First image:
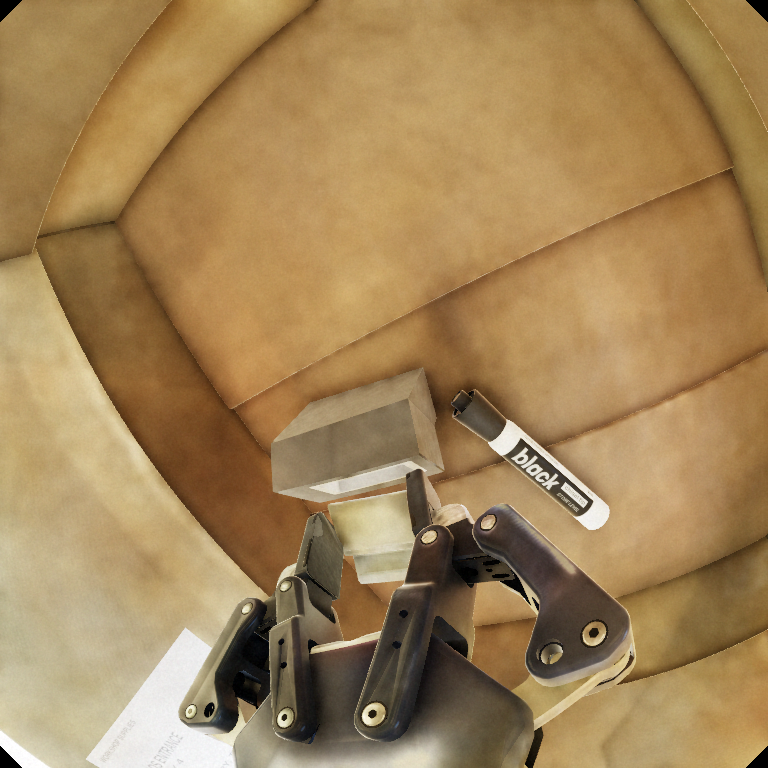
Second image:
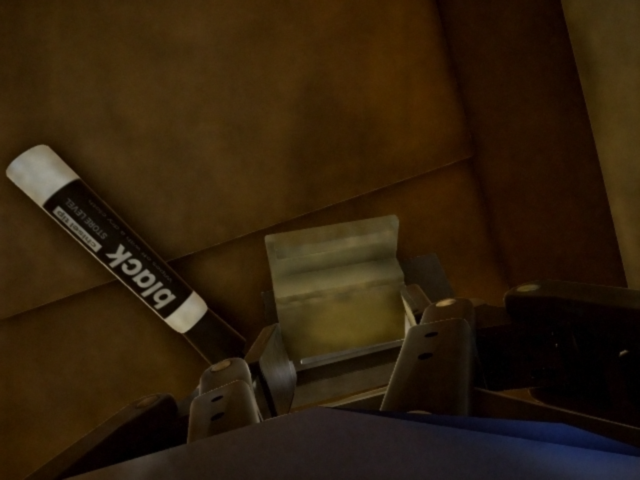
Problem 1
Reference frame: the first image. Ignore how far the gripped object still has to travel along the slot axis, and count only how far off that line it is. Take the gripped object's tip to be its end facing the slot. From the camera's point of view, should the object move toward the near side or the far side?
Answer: Toward the far side.
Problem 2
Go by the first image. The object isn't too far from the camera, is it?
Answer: No, it isn't.
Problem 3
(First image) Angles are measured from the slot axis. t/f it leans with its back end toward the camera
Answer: false
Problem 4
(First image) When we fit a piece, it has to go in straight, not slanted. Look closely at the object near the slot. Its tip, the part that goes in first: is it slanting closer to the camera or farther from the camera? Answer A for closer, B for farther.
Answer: A
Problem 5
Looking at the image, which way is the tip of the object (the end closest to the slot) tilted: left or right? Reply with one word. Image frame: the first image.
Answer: left
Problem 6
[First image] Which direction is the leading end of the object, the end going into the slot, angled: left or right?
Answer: left
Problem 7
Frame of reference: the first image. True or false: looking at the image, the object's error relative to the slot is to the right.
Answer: True
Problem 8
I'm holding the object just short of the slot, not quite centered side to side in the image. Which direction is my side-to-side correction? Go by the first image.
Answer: Leftward.
